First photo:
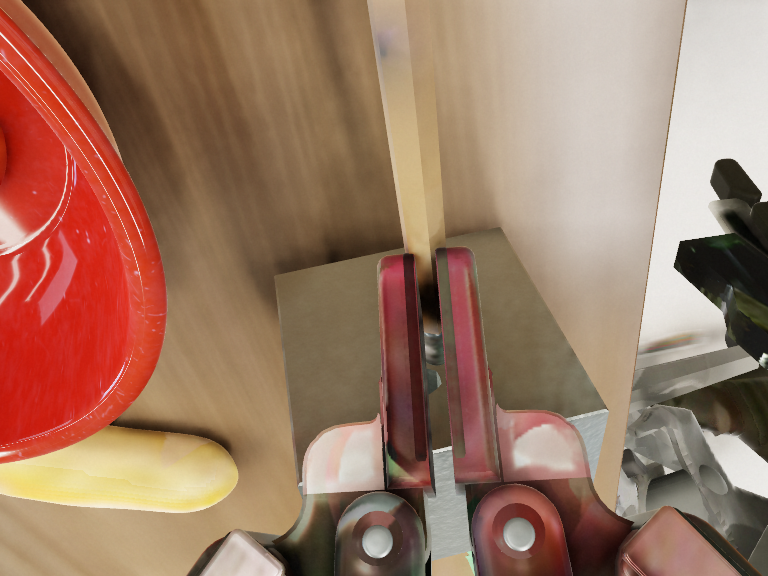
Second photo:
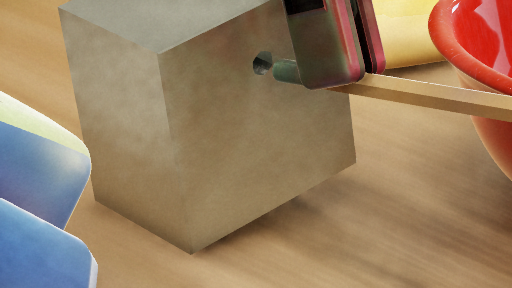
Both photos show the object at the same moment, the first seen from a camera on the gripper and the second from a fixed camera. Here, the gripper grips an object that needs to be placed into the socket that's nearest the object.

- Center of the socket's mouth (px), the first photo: (424, 381)
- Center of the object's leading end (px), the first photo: (436, 353)
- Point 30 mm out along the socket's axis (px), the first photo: (414, 284)
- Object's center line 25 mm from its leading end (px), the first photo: (429, 283)
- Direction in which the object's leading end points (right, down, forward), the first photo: [0.12, 0.60, 0.79]
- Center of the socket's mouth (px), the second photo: (262, 63)
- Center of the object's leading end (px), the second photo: (279, 70)
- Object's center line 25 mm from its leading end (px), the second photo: (338, 79)
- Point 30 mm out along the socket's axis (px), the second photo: (330, 93)
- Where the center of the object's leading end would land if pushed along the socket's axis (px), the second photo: (254, 58)
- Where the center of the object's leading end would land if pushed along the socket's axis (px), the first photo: (439, 387)
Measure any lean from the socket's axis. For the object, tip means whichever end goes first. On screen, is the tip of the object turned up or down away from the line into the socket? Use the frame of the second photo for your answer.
down
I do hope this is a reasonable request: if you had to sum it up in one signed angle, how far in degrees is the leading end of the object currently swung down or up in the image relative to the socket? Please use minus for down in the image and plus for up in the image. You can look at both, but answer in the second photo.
-10°
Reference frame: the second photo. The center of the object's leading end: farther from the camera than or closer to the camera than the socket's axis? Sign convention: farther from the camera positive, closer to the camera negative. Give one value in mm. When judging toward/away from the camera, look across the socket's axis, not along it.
-4
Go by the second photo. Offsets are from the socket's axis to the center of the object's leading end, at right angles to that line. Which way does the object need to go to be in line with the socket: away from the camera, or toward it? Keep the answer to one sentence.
It needs to go away from the camera.
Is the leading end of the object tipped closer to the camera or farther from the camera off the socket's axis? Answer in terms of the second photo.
Farther
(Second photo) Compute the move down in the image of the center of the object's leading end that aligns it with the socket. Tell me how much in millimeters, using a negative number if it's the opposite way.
0
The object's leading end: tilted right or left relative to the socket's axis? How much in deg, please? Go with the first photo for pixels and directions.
1° right
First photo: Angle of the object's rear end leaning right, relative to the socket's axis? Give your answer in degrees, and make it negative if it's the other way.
-1
